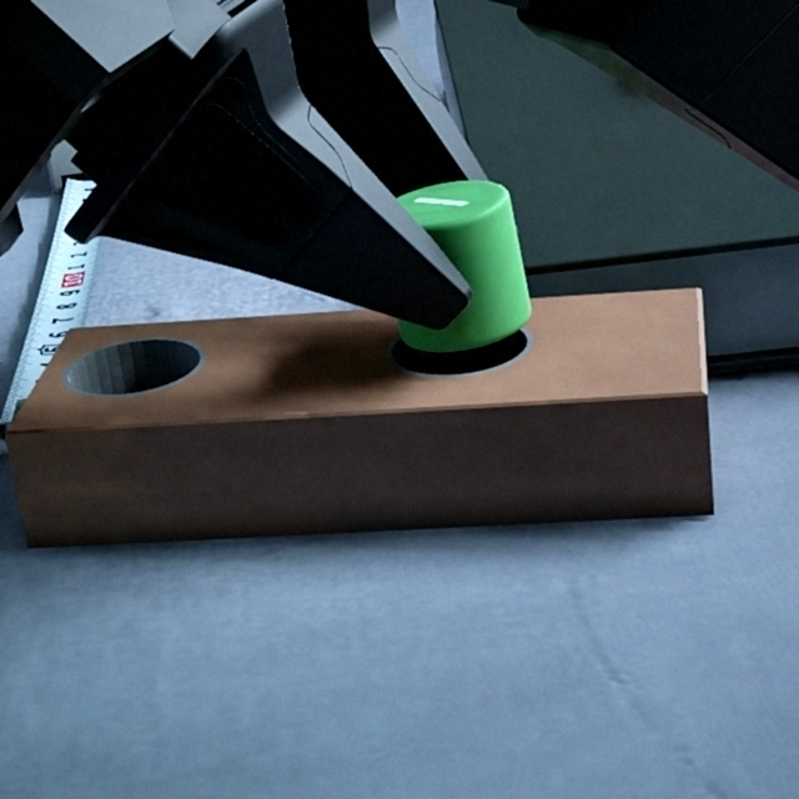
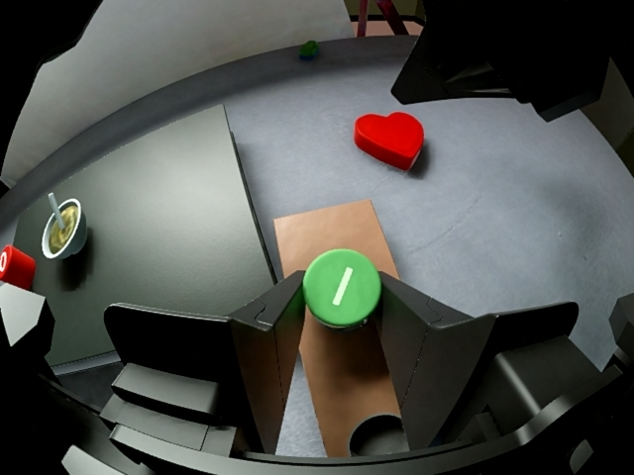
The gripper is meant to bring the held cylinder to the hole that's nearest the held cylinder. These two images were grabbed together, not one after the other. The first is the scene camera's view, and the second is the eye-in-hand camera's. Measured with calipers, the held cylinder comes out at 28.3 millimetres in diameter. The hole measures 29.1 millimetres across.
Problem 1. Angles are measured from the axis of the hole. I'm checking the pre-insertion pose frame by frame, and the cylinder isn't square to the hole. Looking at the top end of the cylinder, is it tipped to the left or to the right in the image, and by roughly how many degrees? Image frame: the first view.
To the left, about 5.2°

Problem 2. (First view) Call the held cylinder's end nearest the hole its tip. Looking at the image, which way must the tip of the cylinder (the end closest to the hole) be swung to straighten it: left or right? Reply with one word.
left

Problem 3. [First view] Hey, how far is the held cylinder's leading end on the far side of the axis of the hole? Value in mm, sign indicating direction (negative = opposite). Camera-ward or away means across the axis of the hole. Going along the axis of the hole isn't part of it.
2

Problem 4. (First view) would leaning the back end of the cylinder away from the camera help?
no

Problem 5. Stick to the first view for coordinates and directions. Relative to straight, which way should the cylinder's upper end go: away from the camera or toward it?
Its upper end should go toward the camera.
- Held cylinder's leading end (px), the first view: (466,327)
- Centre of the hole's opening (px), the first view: (459,346)
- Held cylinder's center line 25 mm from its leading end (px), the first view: (444,217)
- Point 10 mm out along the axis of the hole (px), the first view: (454,303)
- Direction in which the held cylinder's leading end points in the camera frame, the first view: [0.20, 0.90, 0.38]
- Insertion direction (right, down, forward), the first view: [0.11, 0.90, 0.41]
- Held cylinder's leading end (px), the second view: (337,296)
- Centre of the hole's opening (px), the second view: (343,300)
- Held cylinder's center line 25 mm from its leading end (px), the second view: (342,287)
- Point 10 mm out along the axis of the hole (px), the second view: (345,295)
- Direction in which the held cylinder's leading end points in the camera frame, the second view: [0.01, 0.35, 0.94]
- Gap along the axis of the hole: 3 mm
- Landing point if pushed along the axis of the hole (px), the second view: (337,298)
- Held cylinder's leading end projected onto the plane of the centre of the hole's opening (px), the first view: (468,341)

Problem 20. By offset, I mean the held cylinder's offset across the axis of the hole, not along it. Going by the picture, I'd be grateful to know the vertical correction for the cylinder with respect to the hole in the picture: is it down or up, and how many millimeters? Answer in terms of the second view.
Down, 1 mm

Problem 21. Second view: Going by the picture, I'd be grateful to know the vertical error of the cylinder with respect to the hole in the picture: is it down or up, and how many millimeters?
Up, 1 mm
